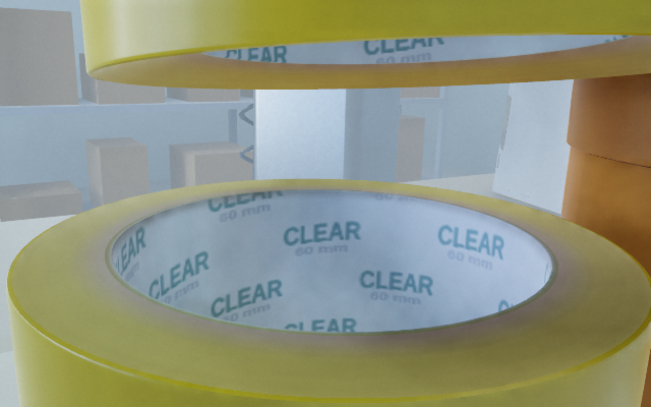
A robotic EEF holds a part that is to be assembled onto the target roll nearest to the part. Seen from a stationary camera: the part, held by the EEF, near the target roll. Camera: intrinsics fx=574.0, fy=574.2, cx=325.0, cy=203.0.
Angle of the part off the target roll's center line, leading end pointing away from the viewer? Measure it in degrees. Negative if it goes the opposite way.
-5

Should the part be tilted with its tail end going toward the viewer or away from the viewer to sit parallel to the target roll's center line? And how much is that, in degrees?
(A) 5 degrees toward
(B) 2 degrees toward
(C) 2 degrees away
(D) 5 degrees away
A

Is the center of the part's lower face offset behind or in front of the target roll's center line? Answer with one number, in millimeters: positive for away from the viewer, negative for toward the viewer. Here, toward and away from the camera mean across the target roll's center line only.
7.4

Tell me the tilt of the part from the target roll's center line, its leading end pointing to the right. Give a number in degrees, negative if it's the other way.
3

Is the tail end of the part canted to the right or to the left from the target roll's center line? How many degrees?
left, 3 degrees

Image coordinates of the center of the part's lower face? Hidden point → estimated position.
(405, 75)

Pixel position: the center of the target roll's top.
(331, 236)

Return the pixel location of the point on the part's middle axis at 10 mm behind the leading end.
(405, 24)

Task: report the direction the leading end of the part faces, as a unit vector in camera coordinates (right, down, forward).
[0.02, 0.99, 0.15]

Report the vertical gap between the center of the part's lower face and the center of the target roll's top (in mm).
32.2 mm

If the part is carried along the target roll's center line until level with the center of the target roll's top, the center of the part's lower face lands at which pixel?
(396, 229)

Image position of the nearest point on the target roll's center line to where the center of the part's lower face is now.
(335, 74)

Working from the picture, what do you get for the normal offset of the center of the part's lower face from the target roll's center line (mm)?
15.5 mm
